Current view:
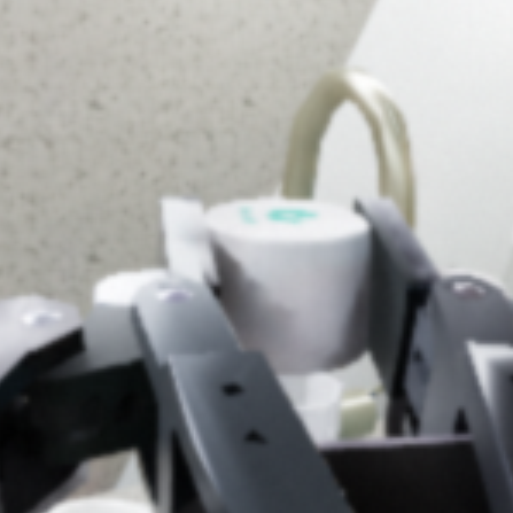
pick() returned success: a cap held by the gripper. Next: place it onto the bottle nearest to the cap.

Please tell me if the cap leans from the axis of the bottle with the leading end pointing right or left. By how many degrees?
0°
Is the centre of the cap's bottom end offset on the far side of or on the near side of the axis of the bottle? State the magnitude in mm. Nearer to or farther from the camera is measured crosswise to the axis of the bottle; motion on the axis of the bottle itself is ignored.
Near side, 9.5 mm
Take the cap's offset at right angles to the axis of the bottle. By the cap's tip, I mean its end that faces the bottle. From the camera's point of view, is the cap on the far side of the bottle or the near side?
The near side
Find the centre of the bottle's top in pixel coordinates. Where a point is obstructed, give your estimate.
[277, 385]
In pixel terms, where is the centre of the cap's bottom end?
[280, 340]
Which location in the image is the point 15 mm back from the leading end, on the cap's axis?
[284, 262]
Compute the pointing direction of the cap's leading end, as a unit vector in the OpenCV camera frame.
[-0.01, 0.96, 0.29]
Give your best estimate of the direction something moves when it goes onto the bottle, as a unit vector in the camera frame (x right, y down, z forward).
[-0.02, 0.97, 0.22]
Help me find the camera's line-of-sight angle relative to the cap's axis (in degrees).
68°
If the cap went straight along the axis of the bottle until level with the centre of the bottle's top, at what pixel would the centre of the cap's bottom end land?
[275, 403]
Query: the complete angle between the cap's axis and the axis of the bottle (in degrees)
4°
